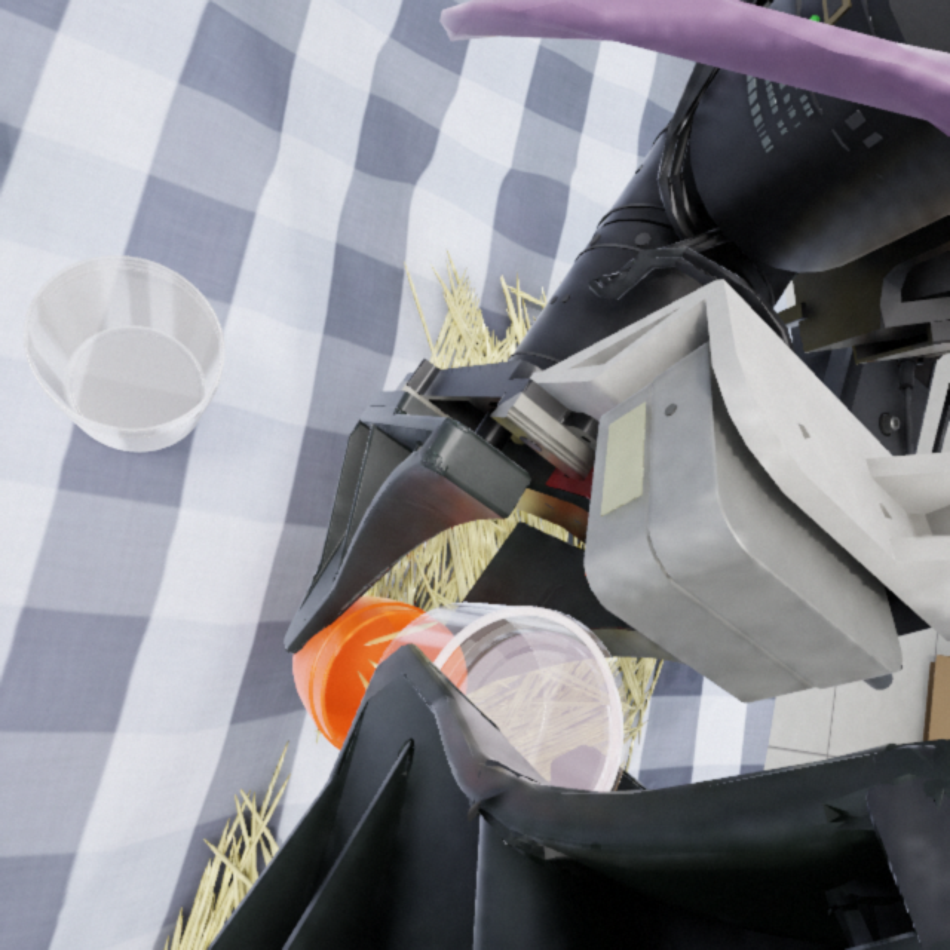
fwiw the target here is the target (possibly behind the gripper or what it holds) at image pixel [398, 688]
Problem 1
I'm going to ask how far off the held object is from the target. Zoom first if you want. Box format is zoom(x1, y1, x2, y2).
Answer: zoom(180, 460, 620, 900)
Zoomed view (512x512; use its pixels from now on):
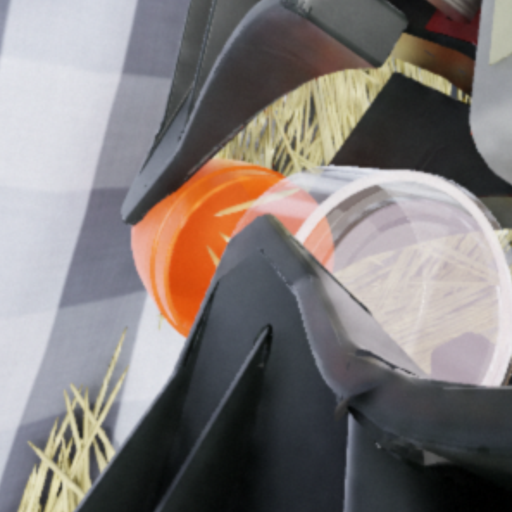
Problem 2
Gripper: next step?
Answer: Tilt the held object's back end 4 deg down in the image, pivoting on its leading end. Move the held object 2.4 mm left and 4.5 mm down in the image. Then guide it straight on.
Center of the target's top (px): (254, 265)
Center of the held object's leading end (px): (327, 285)
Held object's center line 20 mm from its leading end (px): (377, 306)
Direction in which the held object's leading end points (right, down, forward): [-0.47, 0.13, 0.88]
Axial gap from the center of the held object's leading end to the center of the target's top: 38.1 mm
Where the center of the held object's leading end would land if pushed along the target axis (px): (263, 246)
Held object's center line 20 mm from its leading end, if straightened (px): (374, 314)
